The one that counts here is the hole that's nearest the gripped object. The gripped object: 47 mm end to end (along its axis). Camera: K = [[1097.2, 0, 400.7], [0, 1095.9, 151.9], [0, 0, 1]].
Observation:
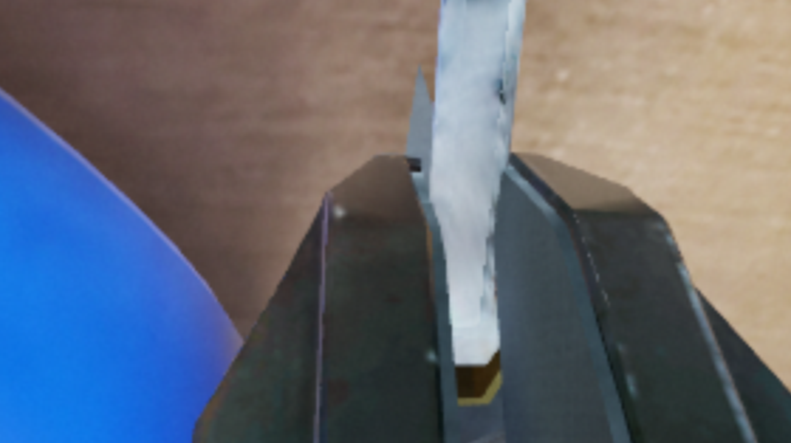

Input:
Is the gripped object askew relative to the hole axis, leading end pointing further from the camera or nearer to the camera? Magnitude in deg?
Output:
Further, 1°
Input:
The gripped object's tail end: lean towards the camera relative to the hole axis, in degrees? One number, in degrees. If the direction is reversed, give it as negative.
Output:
1
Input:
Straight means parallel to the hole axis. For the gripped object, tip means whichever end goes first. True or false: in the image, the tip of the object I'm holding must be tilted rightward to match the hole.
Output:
True
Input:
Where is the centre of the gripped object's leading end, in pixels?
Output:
(455, 334)
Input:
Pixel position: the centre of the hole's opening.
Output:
(441, 354)
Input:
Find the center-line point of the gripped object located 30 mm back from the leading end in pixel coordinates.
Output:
(475, 91)
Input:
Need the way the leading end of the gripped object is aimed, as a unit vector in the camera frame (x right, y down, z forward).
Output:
[-0.04, 0.85, 0.53]
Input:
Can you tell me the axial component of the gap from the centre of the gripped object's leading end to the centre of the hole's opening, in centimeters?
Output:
0.24 cm
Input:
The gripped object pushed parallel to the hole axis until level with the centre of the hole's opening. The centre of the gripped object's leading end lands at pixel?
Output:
(456, 351)
